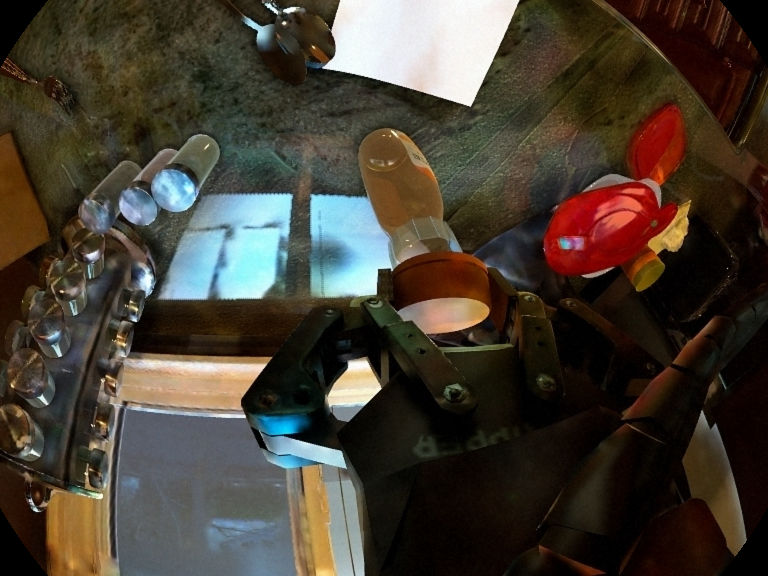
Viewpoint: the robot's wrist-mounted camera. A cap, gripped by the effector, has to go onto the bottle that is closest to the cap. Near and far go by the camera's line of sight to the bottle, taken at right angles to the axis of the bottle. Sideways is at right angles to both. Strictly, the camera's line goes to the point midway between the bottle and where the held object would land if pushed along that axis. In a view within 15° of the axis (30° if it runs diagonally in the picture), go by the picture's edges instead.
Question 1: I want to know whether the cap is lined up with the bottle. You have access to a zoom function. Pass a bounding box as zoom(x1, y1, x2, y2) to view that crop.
zoom(310, 130, 540, 360)
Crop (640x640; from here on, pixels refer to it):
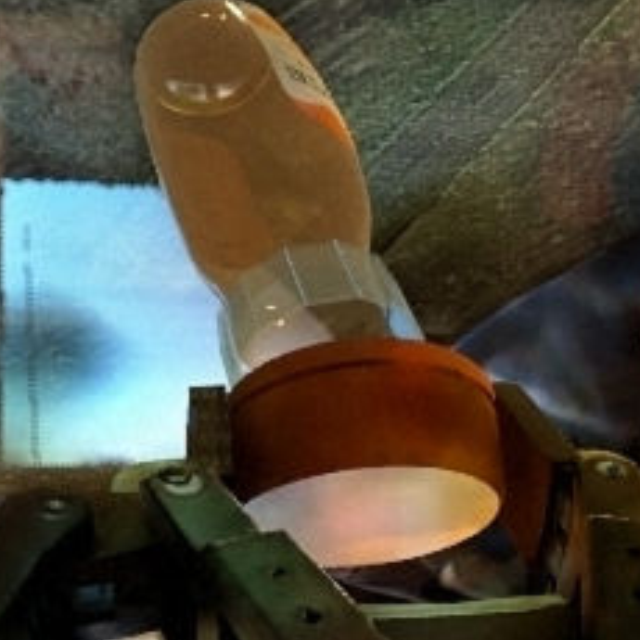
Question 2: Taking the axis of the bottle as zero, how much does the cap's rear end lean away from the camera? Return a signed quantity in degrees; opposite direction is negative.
9
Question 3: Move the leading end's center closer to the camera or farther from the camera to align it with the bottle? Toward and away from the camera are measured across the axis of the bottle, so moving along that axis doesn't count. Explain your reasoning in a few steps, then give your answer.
Leading end at (356, 410), bottle at (329, 372)
Gap along the axis ≈ 29.9 mm
Pushed straight on, it lands at (317, 311)
Its miss has a component of 61.2 px closer to the camera
Scale that way ≈ 3.04 px/mm
Offset = 61.2 / 3.04 = 20.1 mm
=> farther
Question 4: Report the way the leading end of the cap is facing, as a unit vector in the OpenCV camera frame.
[-0.01, -0.88, 0.47]
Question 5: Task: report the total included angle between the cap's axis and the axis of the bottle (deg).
16°
